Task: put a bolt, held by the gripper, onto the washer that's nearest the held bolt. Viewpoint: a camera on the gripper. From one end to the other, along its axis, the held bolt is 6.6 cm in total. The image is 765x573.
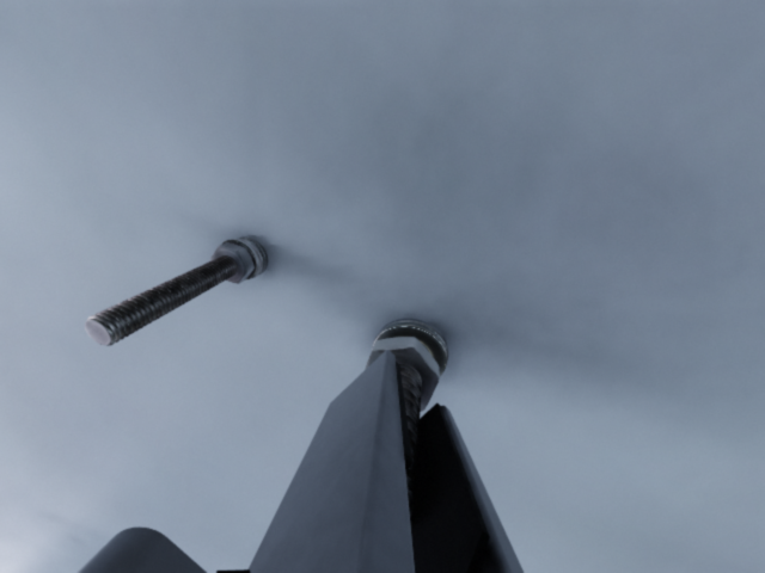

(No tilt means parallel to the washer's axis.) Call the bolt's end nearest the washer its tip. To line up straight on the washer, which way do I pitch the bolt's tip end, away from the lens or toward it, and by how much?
Toward the lens, 10°
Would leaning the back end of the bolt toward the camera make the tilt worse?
Yes
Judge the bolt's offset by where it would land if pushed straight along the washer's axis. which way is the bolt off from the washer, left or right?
left
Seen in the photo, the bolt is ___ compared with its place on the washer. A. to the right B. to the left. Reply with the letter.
B
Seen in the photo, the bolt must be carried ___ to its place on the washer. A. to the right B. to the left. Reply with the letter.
A
